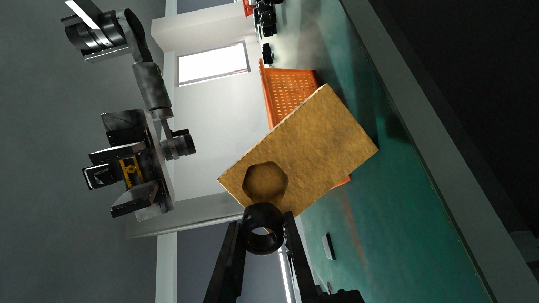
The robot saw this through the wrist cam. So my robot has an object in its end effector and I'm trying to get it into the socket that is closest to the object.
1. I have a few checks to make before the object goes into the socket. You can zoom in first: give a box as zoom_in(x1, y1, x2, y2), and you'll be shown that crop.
zoom_in(190, 110, 370, 290)
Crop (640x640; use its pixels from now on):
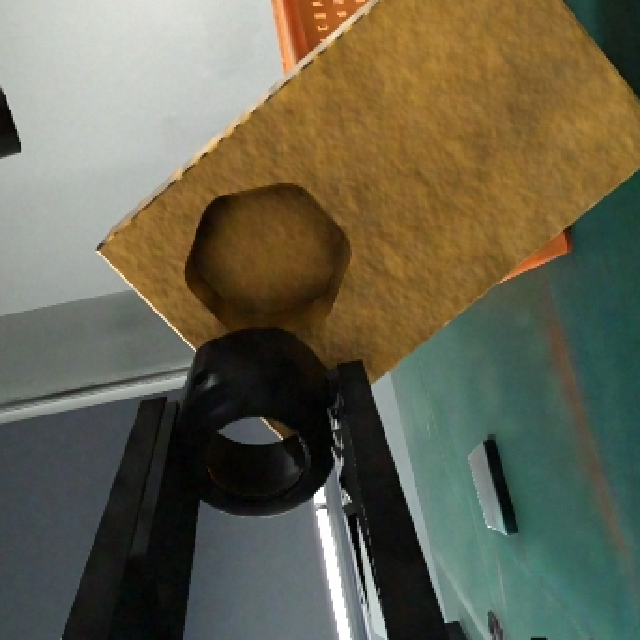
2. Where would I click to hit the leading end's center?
[257, 390]
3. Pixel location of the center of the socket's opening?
[268, 262]
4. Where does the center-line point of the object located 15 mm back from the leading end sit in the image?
[256, 428]
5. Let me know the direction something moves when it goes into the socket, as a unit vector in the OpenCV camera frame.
[-0.02, -0.18, 0.98]
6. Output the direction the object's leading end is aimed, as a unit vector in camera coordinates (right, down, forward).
[-0.02, -0.27, 0.96]
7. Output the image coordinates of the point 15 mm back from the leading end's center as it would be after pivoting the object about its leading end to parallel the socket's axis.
[256, 423]
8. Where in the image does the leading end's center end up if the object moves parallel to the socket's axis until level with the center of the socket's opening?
[258, 370]
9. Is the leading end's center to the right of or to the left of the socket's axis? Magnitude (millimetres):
left, 2.4 mm
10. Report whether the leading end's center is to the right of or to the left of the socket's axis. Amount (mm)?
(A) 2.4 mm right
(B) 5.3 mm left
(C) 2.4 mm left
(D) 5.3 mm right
C
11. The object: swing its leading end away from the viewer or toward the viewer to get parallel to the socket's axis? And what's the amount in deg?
away, 5.2°
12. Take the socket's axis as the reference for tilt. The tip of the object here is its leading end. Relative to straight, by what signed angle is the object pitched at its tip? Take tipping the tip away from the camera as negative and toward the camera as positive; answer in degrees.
+5.2°
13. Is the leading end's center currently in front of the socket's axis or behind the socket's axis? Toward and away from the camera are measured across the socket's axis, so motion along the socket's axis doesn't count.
behind
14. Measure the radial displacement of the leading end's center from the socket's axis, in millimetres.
31.8 mm
